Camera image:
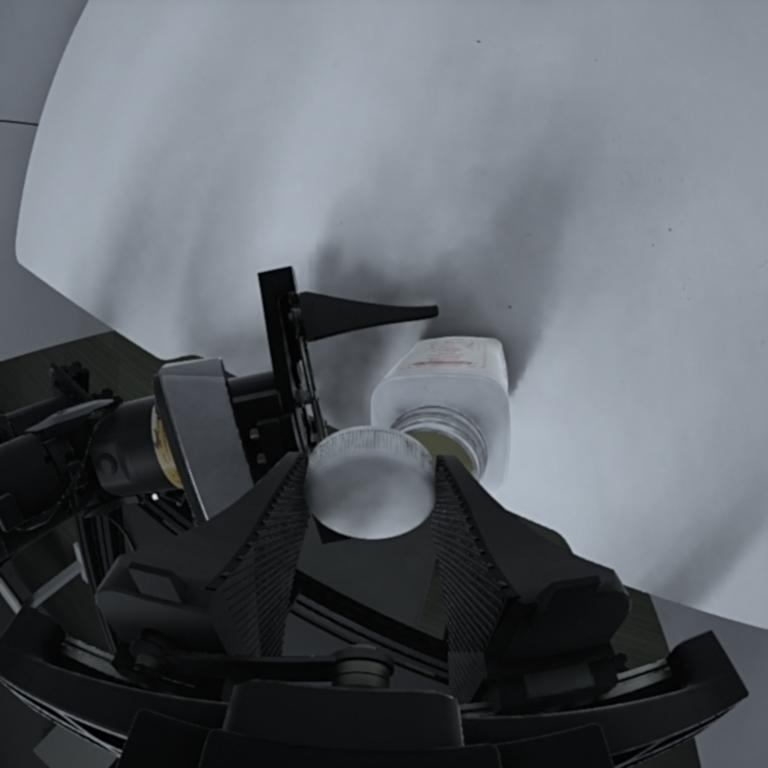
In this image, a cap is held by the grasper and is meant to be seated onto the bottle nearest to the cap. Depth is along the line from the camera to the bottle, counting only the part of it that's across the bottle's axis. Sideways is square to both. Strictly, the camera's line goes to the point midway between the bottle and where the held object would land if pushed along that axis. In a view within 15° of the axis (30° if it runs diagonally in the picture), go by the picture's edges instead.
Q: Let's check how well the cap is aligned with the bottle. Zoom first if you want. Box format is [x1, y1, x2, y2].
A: [220, 330, 490, 600]
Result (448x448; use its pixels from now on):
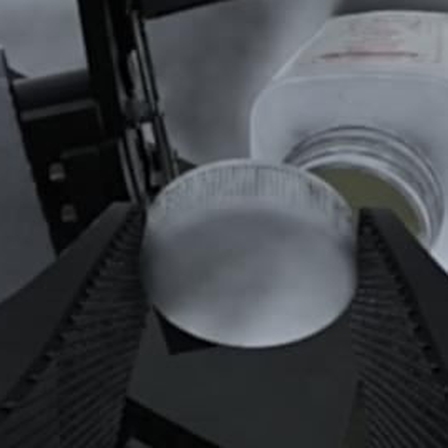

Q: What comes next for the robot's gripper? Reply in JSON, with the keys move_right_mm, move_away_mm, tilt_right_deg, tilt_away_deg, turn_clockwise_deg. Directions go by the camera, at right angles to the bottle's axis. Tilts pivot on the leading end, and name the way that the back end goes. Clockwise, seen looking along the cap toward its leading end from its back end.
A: {"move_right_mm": 16.9, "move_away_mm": 0.5, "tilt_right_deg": -19, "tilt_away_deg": -9, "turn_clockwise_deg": 0}
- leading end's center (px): (250,241)
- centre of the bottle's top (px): (345,239)
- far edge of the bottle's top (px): (313,299)
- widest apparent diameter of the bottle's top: 167 px
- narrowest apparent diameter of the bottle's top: 144 px
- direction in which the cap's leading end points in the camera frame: [0.00, -0.52, 0.85]
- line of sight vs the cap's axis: 45°
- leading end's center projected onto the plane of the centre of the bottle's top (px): (273,203)
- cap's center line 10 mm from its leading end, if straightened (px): (233,268)
